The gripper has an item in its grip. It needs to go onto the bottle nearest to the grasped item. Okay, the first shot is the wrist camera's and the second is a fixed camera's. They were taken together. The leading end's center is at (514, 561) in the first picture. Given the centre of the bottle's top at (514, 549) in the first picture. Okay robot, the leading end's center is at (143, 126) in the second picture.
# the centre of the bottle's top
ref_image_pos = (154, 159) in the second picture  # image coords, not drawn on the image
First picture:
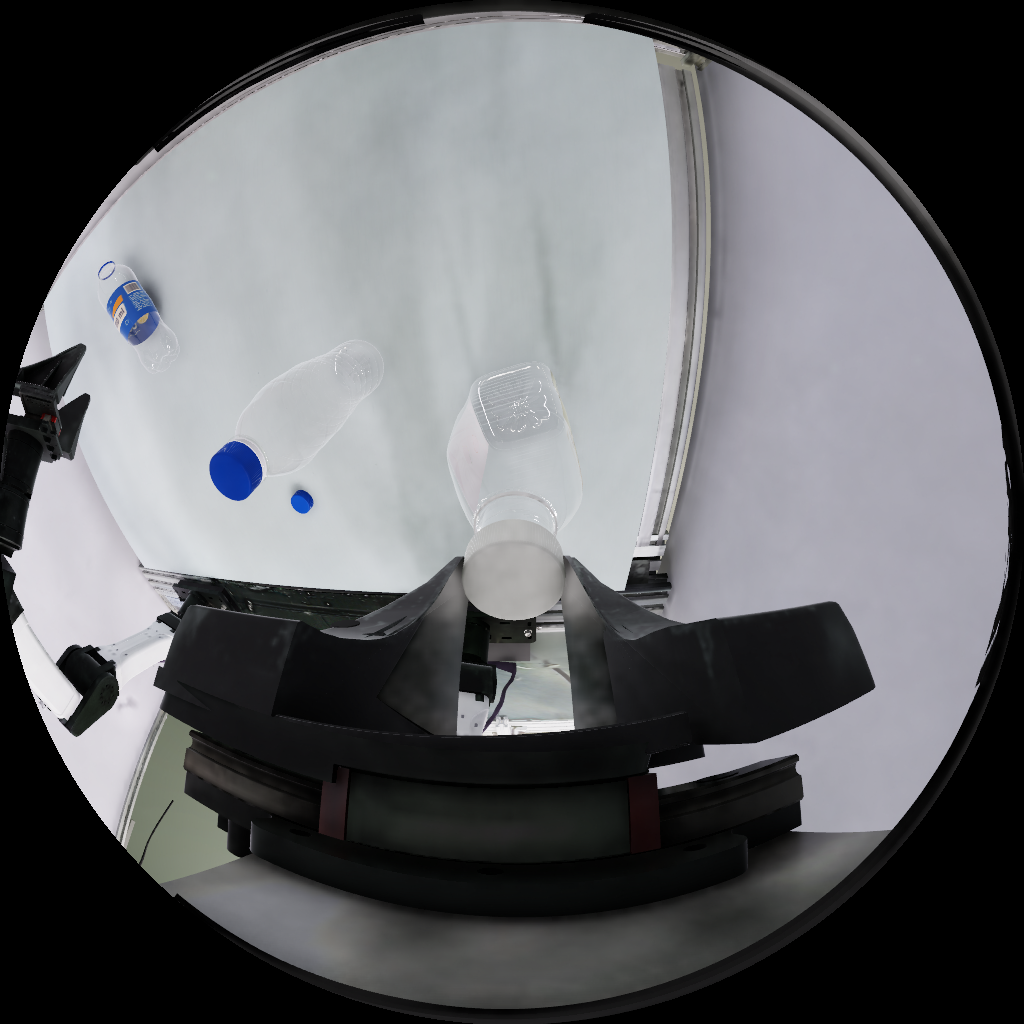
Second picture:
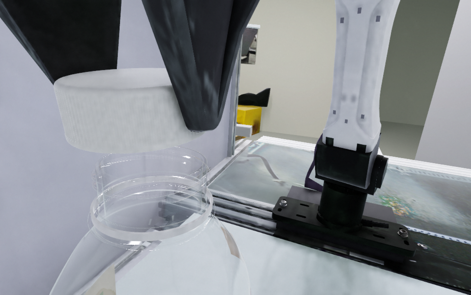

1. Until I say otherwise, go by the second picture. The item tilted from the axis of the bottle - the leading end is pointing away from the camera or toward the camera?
away

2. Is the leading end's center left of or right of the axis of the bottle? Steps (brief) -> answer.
Leading end at (143, 126), bottle at (154, 159)
Gap along the axis ≈ 12.9 mm
Pushed straight on, it lands at (145, 163)
Its miss has a component of 9.5 px left
Scale that way ≈ 3.05 px/mm
Offset = 9.5 / 3.05 = 3.1 mm
Answer: left

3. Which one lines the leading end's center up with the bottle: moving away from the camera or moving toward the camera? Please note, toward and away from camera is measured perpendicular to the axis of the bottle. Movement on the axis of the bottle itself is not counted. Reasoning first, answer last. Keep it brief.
The second picture: leading end at (143, 126), bottle at (154, 159)
The first picture: leading end at (514, 561), bottle at (514, 549)
Let g be the gap along the axis, d the offset away from the second picture's camera, and s the offset to the right in the second picture
s ≈ -3.1 mm
In the second picture it looks 10.9 mm out along the axis: 0.94 g + 0.34 d + 0.01 s = 10.9
In the first picture it looks -0.2 mm across the axis (right is positive): 0.7 d - 0.72 s = -0.2
Solving: g = 12.9 mm, d = -3.5 mm
Answer: away

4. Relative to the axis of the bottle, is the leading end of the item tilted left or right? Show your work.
Leading end at (143, 126)
10 mm back along its center line: (139, 95)
If it were straight, that would be at (142, 94)
The difference has a component of 3.0 px left
At about 3.44 px/mm, that's 3.0 / 3.44 = 0.9 mm
Its tail end leans asin(0.9 / 10) = 5° that way, so its leading end points right
Answer: right

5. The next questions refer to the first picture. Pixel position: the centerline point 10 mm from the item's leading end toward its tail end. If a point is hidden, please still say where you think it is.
(513, 575)

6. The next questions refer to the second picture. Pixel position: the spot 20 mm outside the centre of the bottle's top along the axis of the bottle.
(152, 102)

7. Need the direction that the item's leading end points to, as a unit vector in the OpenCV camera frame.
[-0.01, 0.92, 0.40]

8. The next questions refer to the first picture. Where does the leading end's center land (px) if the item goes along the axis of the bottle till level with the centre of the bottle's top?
(514, 542)
